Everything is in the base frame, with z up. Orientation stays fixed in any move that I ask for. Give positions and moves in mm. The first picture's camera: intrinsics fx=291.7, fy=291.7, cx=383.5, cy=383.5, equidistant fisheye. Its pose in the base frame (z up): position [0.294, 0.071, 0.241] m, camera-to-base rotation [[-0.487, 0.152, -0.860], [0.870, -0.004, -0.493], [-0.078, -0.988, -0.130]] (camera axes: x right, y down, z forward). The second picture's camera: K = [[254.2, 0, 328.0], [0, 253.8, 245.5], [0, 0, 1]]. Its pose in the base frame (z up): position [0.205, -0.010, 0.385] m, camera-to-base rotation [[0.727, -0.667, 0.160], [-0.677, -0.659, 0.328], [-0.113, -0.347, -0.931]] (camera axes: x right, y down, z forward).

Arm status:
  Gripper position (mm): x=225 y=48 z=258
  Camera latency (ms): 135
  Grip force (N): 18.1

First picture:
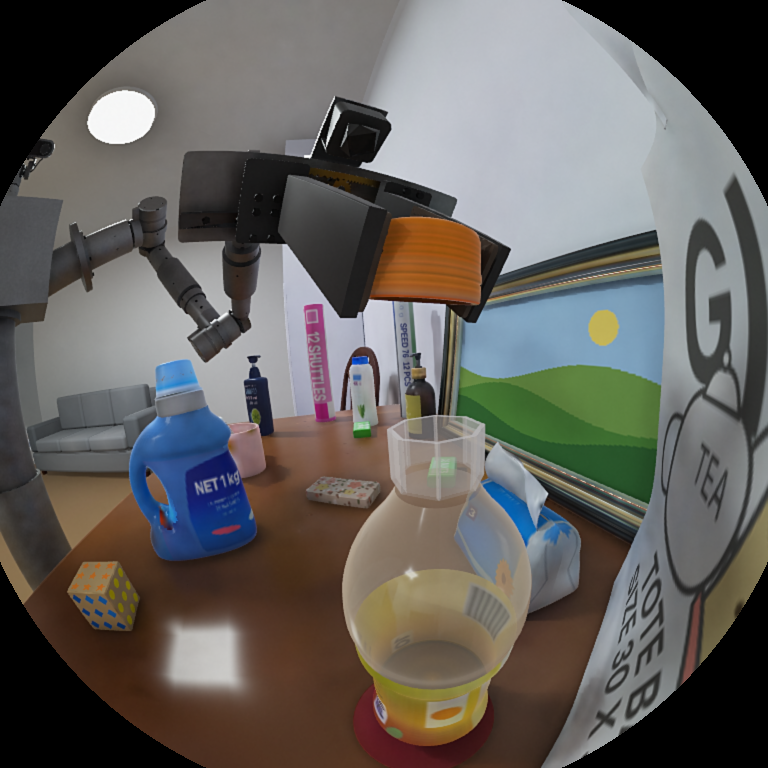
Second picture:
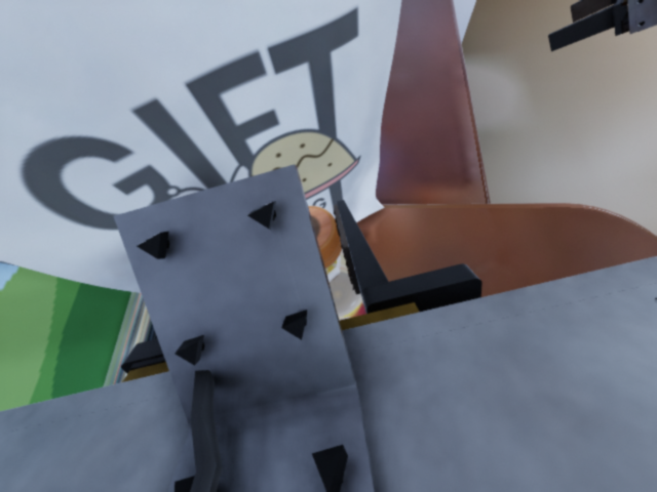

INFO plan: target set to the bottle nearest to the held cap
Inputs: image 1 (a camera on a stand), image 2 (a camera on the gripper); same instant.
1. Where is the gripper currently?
x=225 y=48 z=258
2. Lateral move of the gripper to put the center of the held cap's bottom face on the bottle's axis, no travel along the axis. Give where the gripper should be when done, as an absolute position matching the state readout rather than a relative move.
x=226 y=51 z=258
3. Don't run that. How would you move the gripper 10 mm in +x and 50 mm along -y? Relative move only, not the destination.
x=10 y=-50 z=0
